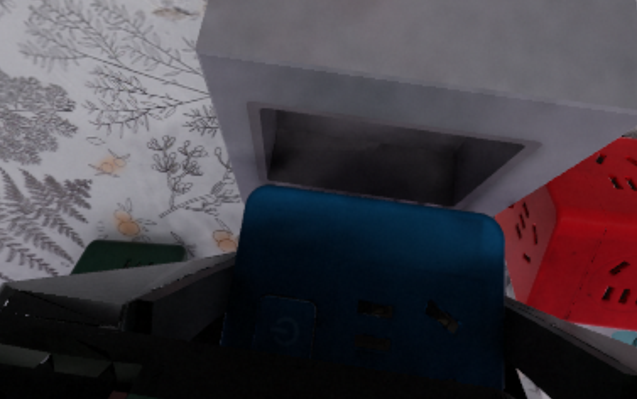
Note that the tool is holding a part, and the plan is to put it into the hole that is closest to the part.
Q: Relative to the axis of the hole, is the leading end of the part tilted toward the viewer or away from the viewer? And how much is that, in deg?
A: 7.7 deg toward

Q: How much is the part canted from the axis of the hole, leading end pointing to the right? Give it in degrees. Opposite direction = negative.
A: 0.9

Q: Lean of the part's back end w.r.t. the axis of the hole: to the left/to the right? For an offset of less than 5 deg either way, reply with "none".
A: none

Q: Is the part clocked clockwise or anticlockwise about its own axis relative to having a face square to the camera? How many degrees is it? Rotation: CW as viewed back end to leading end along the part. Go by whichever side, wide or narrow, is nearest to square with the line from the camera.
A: 3.1 deg clockwise

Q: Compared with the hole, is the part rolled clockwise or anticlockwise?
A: anticlockwise

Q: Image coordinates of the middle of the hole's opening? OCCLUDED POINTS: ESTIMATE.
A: (373, 165)

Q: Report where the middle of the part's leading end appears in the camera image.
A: (367, 210)

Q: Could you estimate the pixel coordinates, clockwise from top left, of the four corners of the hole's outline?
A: (258, 107), (527, 145), (453, 207), (267, 180)

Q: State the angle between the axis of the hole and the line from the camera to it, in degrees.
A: 71.9

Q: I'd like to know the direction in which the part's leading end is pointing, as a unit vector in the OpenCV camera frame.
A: [0.14, -0.93, 0.35]

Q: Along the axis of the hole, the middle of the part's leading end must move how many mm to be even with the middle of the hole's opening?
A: 13 mm

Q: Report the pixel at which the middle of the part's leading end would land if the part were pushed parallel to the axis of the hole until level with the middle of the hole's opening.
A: (370, 167)
